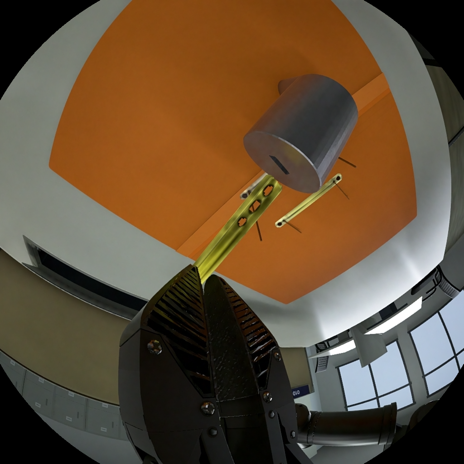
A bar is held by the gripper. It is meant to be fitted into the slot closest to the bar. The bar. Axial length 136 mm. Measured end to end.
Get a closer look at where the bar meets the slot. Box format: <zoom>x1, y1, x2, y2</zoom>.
<zoom>180, 120, 340, 280</zoom>
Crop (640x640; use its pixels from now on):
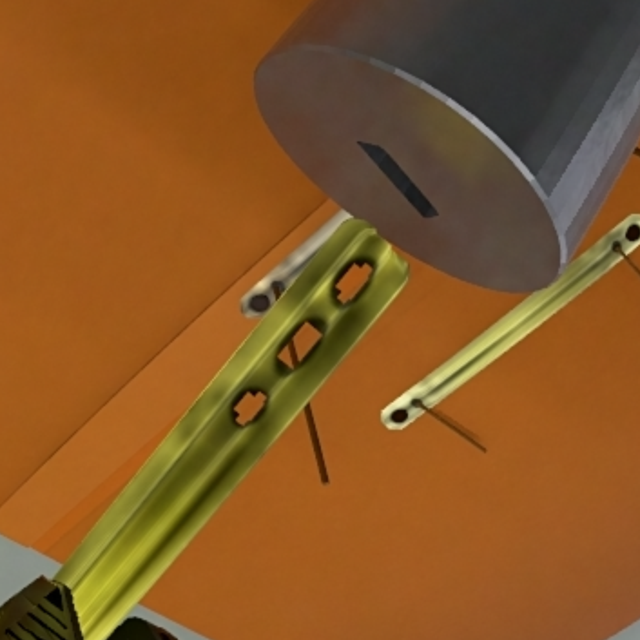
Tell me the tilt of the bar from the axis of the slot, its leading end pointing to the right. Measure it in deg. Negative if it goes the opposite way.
4
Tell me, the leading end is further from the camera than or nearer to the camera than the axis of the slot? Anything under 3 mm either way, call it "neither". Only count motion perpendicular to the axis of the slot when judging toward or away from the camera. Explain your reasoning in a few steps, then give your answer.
Leading end at [387, 243], slot at [401, 181]
Gap along the axis ≈ 10.5 mm
Pushed straight in, it lands at [428, 185]
Its miss has a component of 12.8 px nearer to the camera
Scale that way ≈ 2.88 px/mm
Offset = 12.8 / 2.88 = 4.4 mm
So: Nearer
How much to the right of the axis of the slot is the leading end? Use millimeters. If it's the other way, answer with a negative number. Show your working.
Leading end at [387, 243], slot at [401, 181]
Gap along the axis ≈ 10.5 mm
Pushed straight in, it lands at [428, 185]
Its miss has a component of 24.7 px to the right
Scale that way ≈ 7.28 px/mm
Offset = 24.7 / 7.28 = 3.4 mm
So: 3.4
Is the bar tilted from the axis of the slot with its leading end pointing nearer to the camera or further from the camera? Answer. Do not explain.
Nearer
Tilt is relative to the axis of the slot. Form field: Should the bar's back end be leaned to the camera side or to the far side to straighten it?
The back end should be leaned 8° to the camera side.
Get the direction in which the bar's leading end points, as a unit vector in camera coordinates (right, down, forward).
[0.63, -0.76, -0.18]
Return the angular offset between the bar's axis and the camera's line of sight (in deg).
79°
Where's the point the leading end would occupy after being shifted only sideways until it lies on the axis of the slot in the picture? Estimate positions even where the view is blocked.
[361, 237]
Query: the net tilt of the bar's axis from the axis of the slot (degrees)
9°
